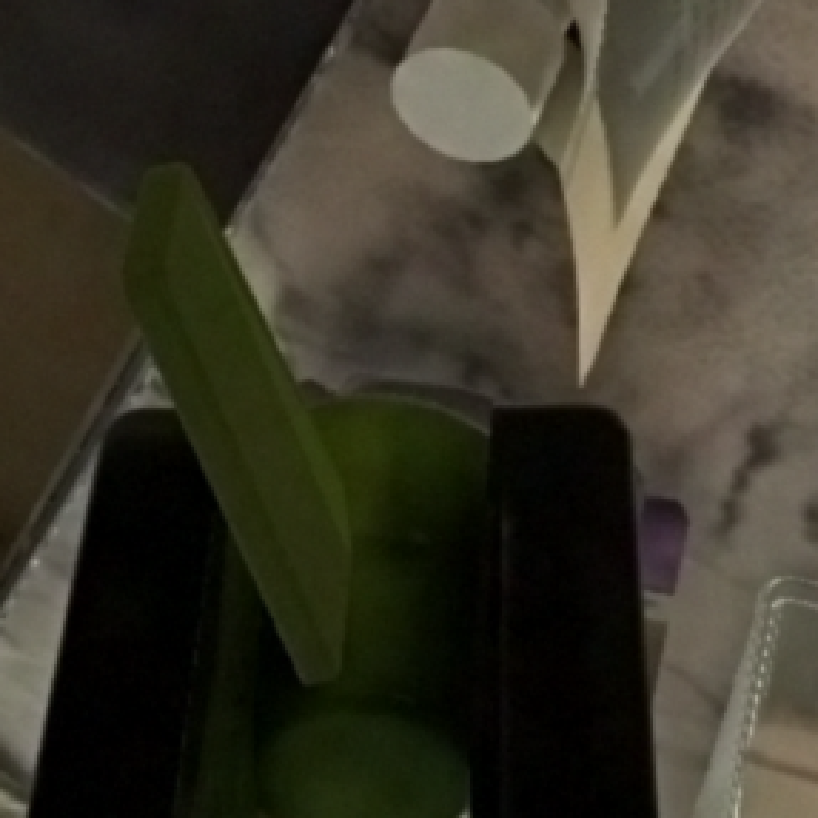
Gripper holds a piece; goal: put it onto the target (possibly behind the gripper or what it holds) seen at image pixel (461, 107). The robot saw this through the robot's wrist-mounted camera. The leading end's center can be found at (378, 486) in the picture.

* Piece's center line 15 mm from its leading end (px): (362, 696)
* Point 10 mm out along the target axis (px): (409, 211)
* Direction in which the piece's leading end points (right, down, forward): [0.03, -0.55, 0.84]
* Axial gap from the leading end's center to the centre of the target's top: 27 mm
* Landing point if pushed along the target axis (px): (521, 172)

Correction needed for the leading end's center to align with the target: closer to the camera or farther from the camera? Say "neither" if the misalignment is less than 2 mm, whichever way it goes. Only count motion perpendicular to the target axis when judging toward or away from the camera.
Closer

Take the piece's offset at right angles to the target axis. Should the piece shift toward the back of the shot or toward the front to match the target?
Toward the front

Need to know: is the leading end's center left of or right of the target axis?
Right

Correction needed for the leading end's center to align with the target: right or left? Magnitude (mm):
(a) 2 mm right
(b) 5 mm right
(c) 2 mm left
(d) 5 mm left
d

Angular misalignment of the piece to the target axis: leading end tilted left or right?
Left

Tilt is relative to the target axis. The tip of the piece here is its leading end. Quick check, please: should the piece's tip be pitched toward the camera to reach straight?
Yes

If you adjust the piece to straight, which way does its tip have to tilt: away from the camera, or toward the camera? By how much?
Toward the camera, 14 degrees
